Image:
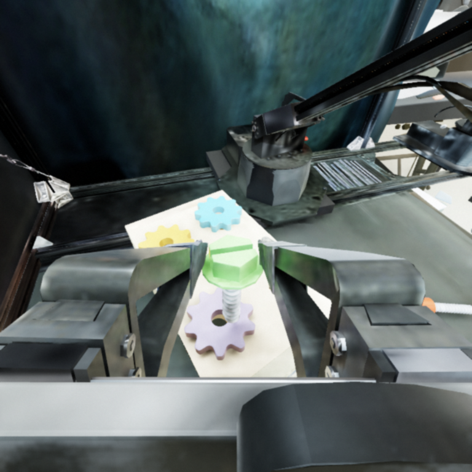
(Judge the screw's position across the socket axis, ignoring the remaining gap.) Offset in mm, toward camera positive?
7.3 mm

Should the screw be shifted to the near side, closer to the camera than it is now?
No

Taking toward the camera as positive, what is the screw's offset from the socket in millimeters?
7.3 mm

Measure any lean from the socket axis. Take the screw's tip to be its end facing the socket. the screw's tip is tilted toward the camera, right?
yes

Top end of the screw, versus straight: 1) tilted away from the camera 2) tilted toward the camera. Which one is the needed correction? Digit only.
2

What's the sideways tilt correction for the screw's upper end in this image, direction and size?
Left, 2°

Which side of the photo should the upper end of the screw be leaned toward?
The left.

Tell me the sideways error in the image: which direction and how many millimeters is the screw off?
Right, 8.6 mm

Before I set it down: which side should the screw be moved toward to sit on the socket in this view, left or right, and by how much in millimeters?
Left, 8.6 millimeters
